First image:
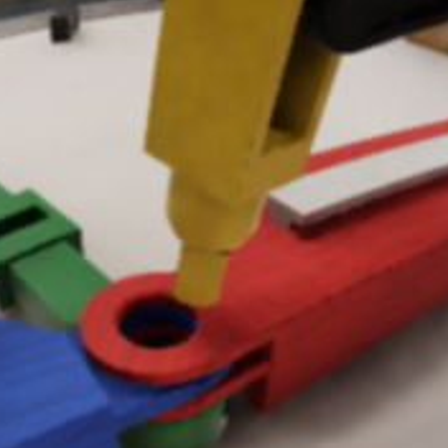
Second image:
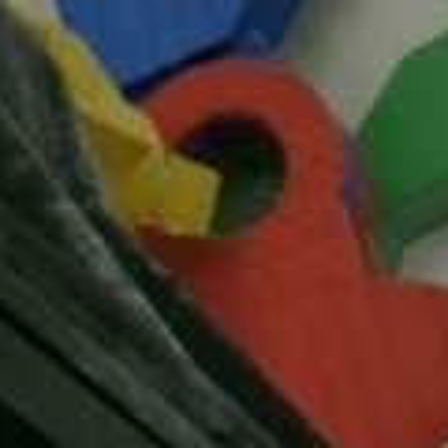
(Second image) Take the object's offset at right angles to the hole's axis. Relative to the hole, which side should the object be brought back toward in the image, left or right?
Right
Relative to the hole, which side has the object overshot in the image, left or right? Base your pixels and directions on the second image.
Left
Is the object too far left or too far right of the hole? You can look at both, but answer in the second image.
left
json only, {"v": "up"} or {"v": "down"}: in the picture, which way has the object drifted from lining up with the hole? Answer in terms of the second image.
{"v": "down"}
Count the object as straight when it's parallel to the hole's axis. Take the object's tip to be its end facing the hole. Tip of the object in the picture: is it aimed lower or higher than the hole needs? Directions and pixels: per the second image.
higher
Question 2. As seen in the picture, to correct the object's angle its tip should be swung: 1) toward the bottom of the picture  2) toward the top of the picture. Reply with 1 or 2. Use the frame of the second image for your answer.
1
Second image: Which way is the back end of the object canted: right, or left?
It's canted left.
